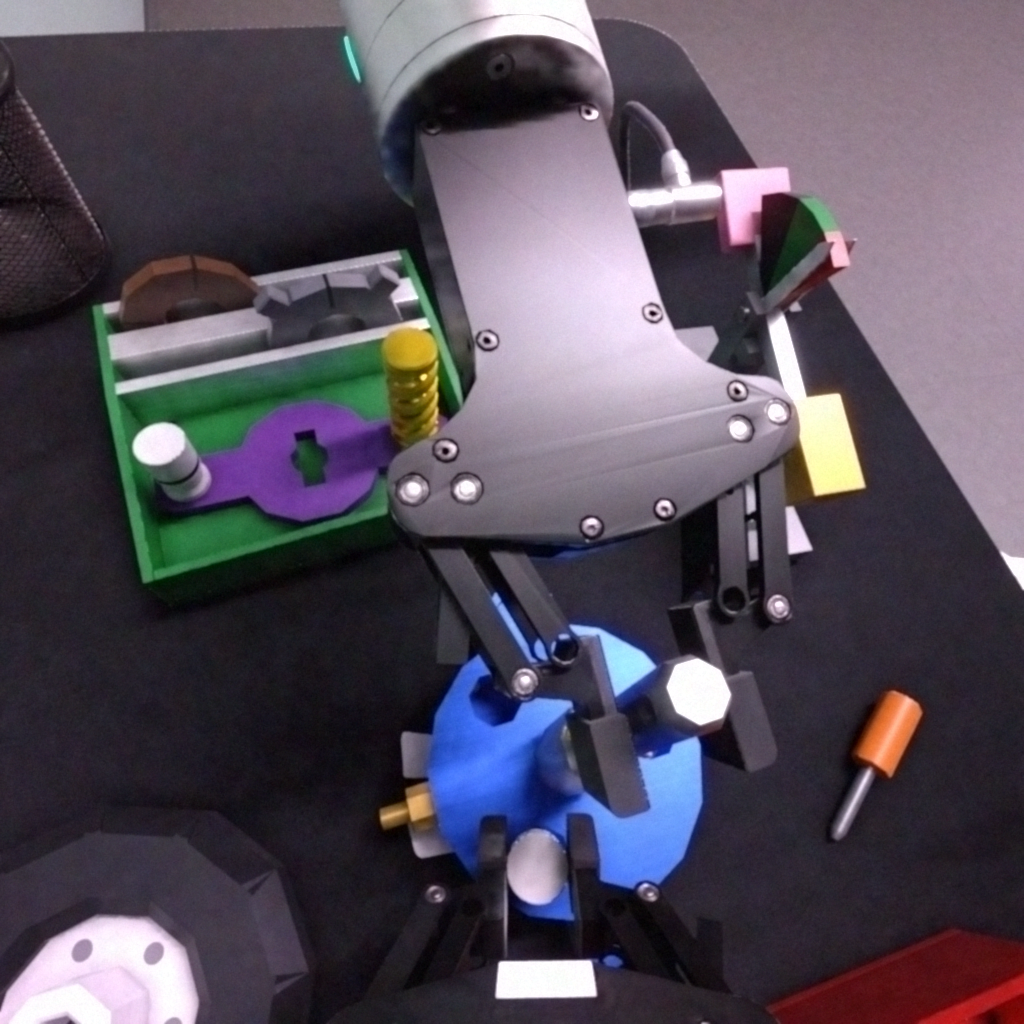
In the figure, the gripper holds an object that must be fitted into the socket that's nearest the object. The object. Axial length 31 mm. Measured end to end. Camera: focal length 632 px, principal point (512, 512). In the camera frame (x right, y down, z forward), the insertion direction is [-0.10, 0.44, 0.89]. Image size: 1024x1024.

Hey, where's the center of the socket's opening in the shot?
(541, 857)
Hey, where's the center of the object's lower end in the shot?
(536, 859)
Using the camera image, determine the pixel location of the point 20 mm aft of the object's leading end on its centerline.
(537, 864)
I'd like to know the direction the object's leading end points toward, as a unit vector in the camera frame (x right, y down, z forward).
[0.03, 0.42, 0.91]
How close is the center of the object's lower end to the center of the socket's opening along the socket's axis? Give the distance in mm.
Can't tell exactly from nearly end-on: about 0 to 14 mm. A side view would help.
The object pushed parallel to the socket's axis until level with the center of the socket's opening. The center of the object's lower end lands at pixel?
(535, 858)
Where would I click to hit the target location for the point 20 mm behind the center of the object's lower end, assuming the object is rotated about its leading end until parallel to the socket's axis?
(545, 862)
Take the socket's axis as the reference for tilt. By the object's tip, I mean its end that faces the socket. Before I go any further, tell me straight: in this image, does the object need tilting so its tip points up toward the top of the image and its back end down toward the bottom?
No
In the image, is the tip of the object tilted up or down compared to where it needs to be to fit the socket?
up
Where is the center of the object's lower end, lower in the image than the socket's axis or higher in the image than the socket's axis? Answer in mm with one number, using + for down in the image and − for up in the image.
0
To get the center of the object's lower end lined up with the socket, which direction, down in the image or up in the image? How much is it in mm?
0 mm
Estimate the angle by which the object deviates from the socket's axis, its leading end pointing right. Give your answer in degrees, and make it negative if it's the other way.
7
